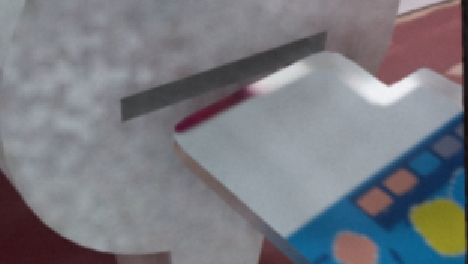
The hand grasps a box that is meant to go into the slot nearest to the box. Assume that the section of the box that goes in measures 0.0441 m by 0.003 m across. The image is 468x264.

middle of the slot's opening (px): (231, 73)
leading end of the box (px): (251, 89)
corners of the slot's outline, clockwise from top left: (120, 99), (327, 29), (324, 51), (122, 122)
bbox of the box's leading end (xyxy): [166, 47, 323, 139]
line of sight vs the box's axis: 62 degrees
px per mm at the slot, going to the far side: 3.6
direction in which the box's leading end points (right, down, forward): [-0.73, -0.62, 0.29]
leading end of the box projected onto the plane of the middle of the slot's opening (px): (231, 72)
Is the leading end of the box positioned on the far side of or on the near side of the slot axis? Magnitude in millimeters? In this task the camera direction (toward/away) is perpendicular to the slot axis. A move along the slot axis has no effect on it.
0.3 mm to the near side
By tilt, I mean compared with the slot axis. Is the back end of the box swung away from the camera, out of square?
Yes
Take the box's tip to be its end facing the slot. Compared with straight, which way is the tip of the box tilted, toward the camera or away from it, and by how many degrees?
Toward the camera, 12°
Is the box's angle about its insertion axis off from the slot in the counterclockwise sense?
No.
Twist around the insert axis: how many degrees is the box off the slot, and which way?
2°, clockwise
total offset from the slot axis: 0.3 mm
